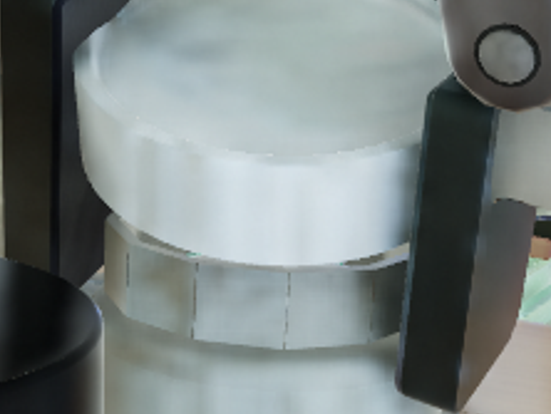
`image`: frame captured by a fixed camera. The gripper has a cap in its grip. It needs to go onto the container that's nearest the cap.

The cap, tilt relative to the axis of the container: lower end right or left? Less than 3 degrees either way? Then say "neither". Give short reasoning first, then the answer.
Lower end at x=281, y=147
10 mm back along its center line: x=283, y=65
If it were straight, that would be at x=287, y=54
The difference has a component of 3.0 px left
At about 9.74 px/mm, that's 3.0 / 9.74 = 0.3 mm
Its back end leans asin(0.3 / 10) = 2° that way, so its lower end points right
So: neither
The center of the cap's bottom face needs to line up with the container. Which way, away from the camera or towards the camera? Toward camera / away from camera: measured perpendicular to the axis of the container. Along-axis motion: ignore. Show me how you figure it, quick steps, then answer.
Lower end at x=281, y=147, container at x=273, y=224
Gap along the axis ≈ 9.7 mm
Pushed straight on, it lands at x=275, y=235
Its miss has a component of 10.6 px towards the camera
Scale that way ≈ 2.42 px/mm
Offset = 10.6 / 2.42 = 4.4 mm
So: away
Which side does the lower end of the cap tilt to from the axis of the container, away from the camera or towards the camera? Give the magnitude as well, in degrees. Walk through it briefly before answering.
If it were straight, the cap would be seen about 78° from end-on
It's seen about 57° from end-on
Its back end leans 78 - 57 = 21° towards the camera, so its lower end points away from the camera
So: 21 degrees away
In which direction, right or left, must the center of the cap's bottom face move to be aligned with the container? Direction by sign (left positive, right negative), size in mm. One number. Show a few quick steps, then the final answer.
Lower end at x=281, y=147, container at x=273, y=224
Gap along the axis ≈ 9.7 mm
Pushed straight on, it lands at x=275, y=235
Its miss has a component of 2.8 px right
Scale that way ≈ 9.2 px/mm
Offset = 2.8 / 9.2 = 0.3 mm
So: 0.3
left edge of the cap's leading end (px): x=82, y=139
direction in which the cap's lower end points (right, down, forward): [-0.07, 0.79, 0.61]
